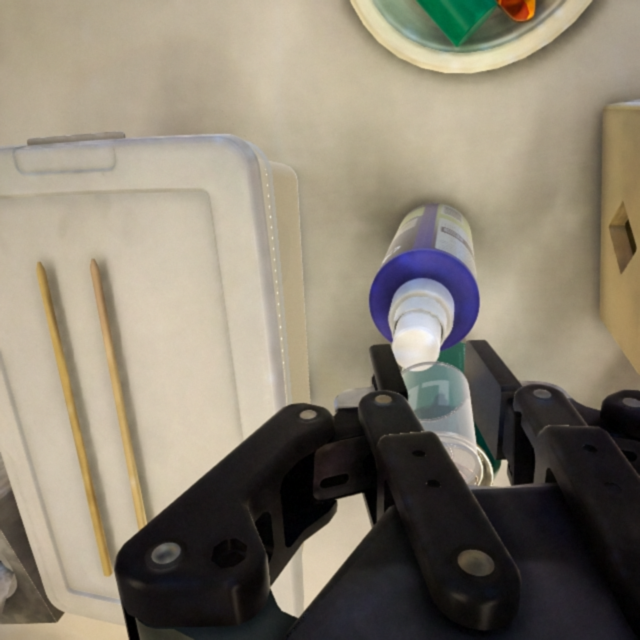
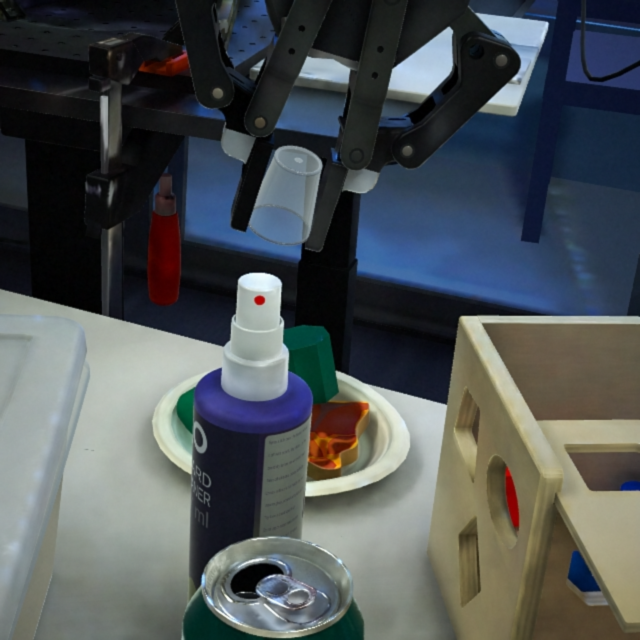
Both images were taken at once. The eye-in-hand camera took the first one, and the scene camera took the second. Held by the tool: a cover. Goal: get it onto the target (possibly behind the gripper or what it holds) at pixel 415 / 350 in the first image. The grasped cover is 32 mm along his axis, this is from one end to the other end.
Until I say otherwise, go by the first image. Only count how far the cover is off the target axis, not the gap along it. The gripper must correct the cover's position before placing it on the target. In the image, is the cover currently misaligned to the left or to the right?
To the right
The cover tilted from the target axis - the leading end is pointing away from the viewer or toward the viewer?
toward
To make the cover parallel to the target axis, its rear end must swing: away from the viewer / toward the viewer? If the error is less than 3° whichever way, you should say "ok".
toward
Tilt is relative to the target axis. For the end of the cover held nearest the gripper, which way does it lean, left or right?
right
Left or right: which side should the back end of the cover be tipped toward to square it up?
Left
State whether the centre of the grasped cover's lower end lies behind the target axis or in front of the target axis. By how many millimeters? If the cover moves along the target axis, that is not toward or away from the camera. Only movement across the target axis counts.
2.1 mm behind
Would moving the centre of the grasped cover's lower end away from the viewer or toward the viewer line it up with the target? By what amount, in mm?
2.1 mm toward
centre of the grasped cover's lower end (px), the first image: [428, 392]
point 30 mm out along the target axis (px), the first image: [408, 390]
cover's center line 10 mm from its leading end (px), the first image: [433, 413]
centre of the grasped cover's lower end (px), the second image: [278, 225]
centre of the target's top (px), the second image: [259, 281]
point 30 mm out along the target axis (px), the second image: [263, 211]
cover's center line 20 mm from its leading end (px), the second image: [291, 184]
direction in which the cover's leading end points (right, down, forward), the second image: [-0.27, 0.75, 0.61]
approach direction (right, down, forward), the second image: [-0.07, 0.89, 0.44]
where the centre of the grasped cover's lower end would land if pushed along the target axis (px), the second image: [274, 284]
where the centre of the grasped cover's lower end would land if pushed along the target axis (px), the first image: [431, 358]
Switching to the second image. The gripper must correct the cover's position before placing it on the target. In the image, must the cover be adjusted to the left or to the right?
To the left
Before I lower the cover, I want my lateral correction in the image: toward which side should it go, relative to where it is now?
The left.
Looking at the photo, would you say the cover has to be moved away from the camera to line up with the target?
Yes
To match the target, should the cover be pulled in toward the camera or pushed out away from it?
Pushed out
